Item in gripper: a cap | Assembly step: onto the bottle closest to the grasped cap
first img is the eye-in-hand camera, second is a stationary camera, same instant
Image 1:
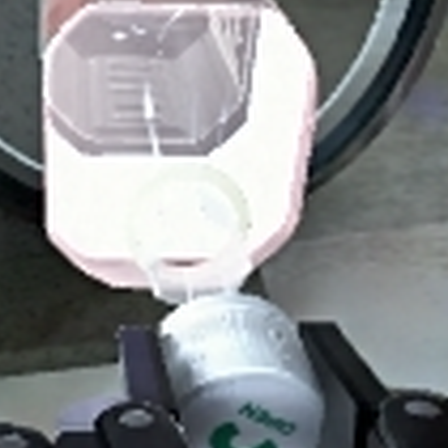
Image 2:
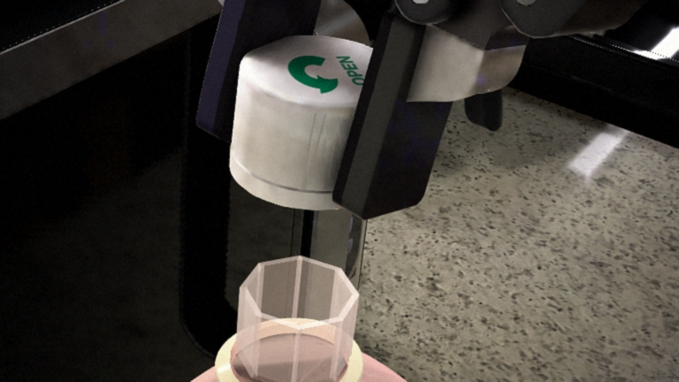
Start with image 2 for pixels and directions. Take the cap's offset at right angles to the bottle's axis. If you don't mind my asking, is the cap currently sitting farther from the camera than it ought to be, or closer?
closer

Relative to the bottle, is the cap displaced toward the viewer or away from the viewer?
Toward the viewer
